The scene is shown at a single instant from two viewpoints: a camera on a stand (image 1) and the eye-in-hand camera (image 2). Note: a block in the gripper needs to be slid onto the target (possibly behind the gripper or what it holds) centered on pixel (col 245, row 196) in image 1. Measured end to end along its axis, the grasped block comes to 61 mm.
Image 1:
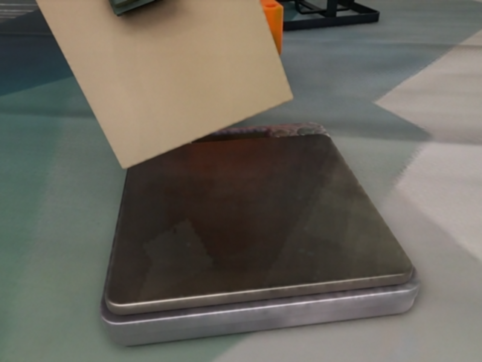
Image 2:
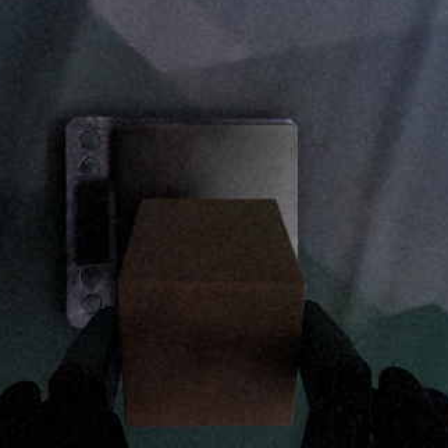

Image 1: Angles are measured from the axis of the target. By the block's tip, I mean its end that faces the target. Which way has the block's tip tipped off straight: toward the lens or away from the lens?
Toward the lens, by 14°.
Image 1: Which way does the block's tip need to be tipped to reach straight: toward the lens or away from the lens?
Away from the lens, by 14°.
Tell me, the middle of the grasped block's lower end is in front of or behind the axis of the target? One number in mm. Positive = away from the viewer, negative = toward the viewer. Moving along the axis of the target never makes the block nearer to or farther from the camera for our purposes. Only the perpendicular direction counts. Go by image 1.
10
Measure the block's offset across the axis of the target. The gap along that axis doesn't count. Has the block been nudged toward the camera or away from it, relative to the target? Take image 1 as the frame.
Away from it
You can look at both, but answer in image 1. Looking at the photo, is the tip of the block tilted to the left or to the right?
To the right.
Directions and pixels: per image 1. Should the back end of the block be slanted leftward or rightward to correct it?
It should be slanted rightward.
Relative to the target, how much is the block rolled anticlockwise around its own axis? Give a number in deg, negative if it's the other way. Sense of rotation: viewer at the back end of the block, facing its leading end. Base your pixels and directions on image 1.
2
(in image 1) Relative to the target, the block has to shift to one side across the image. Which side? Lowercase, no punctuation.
right
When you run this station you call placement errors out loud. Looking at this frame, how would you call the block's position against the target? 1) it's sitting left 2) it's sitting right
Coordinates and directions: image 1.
1
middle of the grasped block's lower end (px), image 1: (206, 118)
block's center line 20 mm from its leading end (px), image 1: (185, 69)
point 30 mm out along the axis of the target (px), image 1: (243, 130)
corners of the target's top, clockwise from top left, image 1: (132, 146), (328, 131), (421, 273), (99, 309)
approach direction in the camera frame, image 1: [0.03, 0.83, 0.55]
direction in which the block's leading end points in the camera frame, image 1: [0.37, 0.87, 0.33]
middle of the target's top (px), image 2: (213, 217)
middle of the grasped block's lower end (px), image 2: (208, 257)
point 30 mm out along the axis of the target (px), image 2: (231, 227)
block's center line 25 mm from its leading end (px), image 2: (209, 292)
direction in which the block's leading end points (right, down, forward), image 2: [-0.05, -0.33, 0.94]
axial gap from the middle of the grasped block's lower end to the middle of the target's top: 31 mm
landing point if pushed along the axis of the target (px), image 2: (192, 243)
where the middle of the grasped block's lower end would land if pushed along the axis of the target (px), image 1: (211, 183)
